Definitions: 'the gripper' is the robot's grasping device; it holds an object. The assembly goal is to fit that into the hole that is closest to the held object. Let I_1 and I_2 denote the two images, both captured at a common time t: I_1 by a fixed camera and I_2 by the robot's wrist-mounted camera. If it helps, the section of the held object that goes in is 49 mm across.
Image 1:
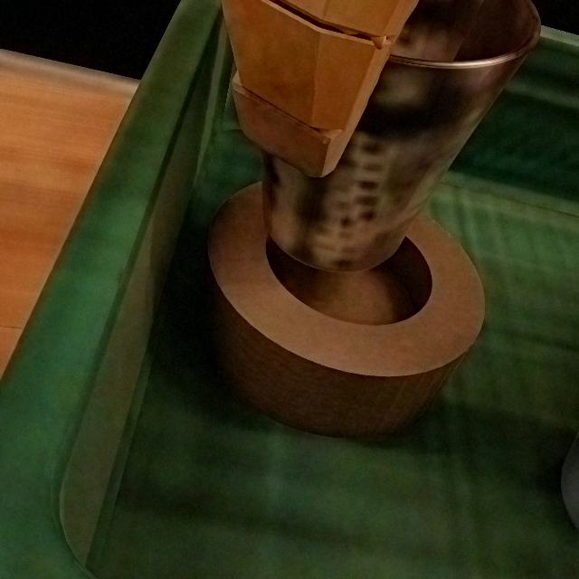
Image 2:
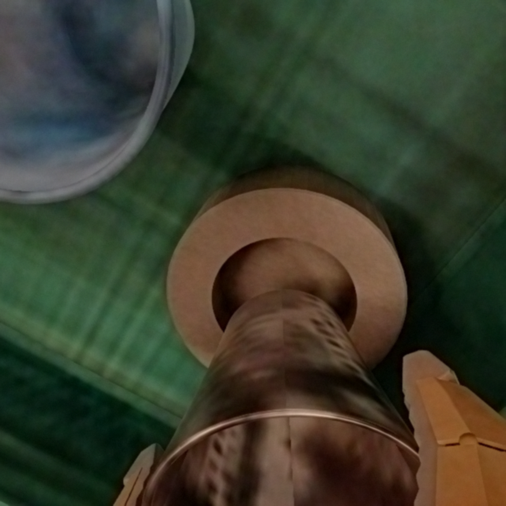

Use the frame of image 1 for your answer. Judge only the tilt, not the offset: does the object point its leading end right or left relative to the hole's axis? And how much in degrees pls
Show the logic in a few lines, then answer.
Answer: Leading end at [331, 225]
30 mm back along its center line: [351, 148]
If it were straight, that would be at [359, 146]
The difference has a component of 6.2 px left
At about 3.47 px/mm, that's 6.2 / 3.47 = 1.8 mm
Its rear end leans asin(1.8 / 30) = 3° that way, so its leading end points right
Answer: Right, 3°

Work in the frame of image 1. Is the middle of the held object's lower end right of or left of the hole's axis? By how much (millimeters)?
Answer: Left, 9.5 mm

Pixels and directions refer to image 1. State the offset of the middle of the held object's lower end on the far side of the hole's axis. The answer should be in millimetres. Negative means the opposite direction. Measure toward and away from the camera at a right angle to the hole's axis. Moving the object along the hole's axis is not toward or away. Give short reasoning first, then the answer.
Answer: Image 1: leading end at [331, 225], hole at [350, 260]
Image 2: leading end at [284, 338], hole at [283, 304]
Let g be the gap along the axis, d the offset away from image 1's camera, and s the offset to the right in image 1
s ≈ -9.5 mm
In image 1 it looks 8.2 mm out along the axis: 0.78 g + 0.63 d + 0.02 s = 8.2
In image 2 it looks 2.3 mm across the axis (right is positive): -0.61 d - 0.79 s = 2.3
Solving: g = 3.9 mm, d = 8.5 mm
Answer: 8.5

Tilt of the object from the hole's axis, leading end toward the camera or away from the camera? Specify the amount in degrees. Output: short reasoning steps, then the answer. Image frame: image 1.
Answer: If it were straight, the object would be seen about 53° from end-on
It's seen about 49° from end-on
Its rear end leans 53 - 49 = 4° toward the camera, so its leading end points away from the camera
Answer: Away, 4°
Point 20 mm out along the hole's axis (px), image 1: [369, 211]
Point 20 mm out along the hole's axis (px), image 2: [278, 335]
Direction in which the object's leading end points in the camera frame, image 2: [0.03, -0.41, 0.91]
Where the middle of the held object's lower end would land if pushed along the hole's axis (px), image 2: [285, 332]
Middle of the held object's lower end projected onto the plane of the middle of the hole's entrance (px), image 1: [328, 234]
